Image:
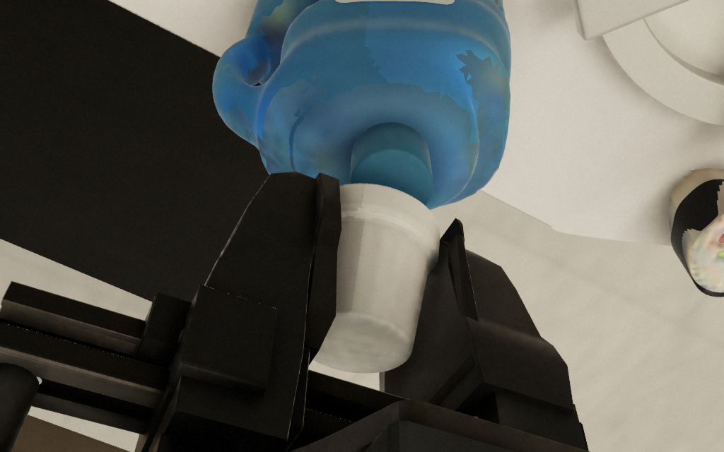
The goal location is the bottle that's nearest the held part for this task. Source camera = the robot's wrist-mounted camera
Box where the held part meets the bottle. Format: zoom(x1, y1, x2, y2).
zoom(210, 90, 490, 370)
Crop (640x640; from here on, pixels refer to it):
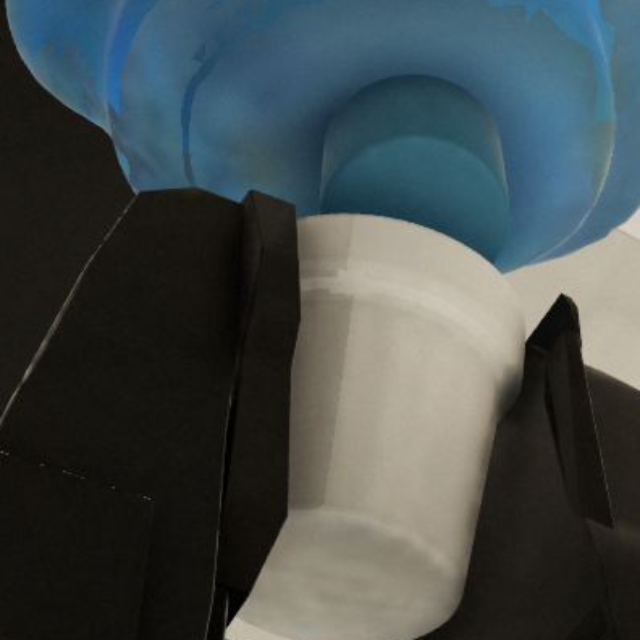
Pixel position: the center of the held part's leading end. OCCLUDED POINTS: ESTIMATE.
[365, 316]
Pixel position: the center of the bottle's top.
[414, 223]
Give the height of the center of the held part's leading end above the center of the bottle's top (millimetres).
8
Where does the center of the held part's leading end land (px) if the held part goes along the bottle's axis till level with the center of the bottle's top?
[366, 267]
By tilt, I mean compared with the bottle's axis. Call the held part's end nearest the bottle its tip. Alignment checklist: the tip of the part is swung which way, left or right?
right
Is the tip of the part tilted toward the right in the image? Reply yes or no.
yes
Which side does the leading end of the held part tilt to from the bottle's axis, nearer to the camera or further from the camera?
nearer
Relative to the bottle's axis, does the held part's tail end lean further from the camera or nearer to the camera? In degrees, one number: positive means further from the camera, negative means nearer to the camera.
20
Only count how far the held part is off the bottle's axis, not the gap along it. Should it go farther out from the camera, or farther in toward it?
Farther in toward the camera, 4 mm.
